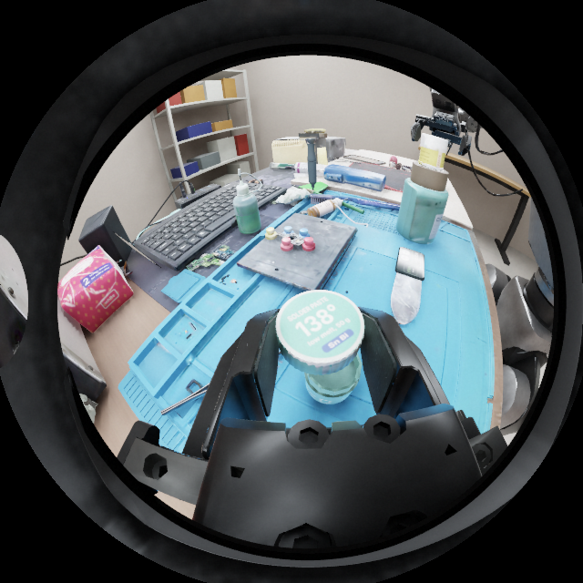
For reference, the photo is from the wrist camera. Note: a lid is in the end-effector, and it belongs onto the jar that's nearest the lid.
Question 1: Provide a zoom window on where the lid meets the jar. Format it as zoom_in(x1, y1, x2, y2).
zoom_in(210, 240, 390, 420)
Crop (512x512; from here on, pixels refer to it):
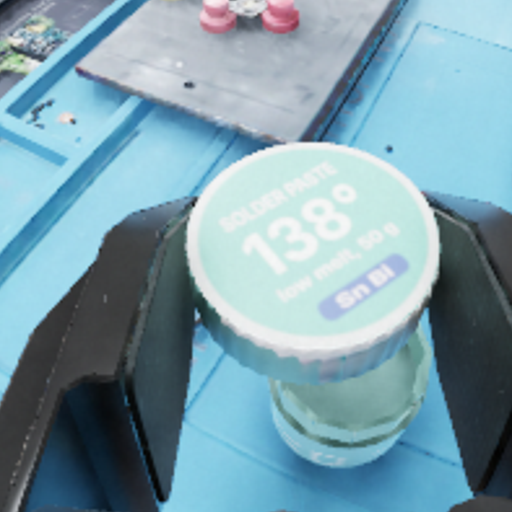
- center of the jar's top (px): (353, 355)
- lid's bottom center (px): (310, 276)
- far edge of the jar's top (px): (363, 287)
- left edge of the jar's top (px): (274, 342)
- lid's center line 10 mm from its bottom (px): (313, 240)
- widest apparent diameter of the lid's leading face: 234 px
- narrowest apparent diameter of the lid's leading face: 198 px
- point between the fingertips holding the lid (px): (307, 205)
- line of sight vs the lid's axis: 32°
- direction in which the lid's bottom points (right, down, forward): [0.06, 0.70, 0.71]
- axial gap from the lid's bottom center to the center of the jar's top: 29 mm
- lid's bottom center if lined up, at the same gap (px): (372, 283)
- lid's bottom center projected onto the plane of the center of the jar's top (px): (304, 349)

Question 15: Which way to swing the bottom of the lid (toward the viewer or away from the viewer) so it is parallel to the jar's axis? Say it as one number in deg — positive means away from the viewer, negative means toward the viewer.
1
